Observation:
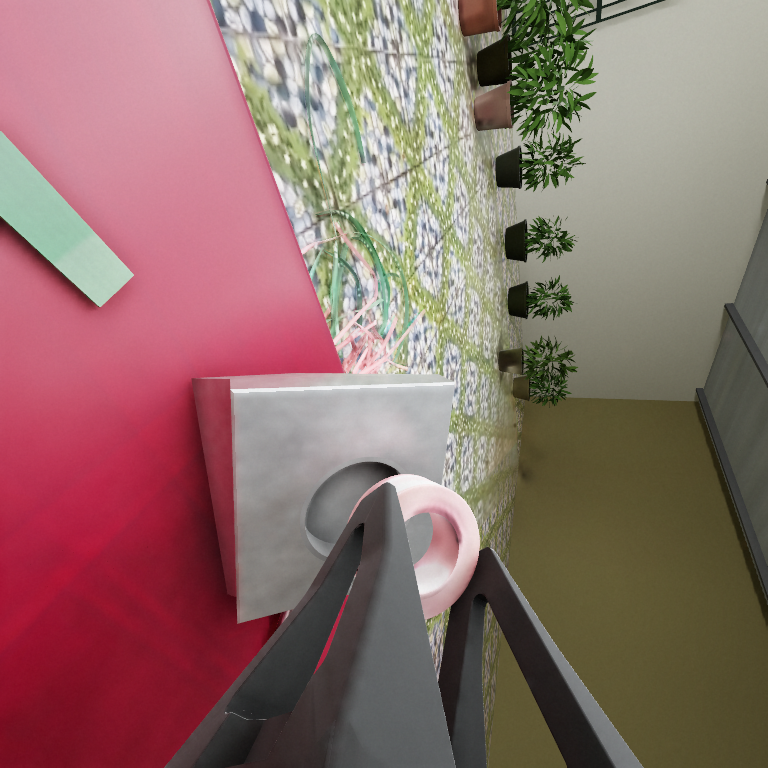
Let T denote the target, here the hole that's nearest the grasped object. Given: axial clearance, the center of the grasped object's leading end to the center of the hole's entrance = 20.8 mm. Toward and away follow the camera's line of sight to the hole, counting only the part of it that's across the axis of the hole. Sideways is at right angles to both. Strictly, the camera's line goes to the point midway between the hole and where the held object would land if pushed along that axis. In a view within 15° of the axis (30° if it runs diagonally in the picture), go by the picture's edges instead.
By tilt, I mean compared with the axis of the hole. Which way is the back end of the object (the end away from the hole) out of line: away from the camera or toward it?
Toward it
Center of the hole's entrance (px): [360, 512]
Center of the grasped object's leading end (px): [401, 533]
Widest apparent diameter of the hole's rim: 114 px
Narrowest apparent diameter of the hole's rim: 88 px
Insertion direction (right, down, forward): [-0.38, -0.26, 0.89]
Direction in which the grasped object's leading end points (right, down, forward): [-0.36, 0.03, 0.93]
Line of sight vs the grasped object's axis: 30.9°
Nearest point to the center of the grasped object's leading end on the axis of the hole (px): [379, 544]
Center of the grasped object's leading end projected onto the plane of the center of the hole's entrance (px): [381, 503]
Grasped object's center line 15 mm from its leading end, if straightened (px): [420, 561]
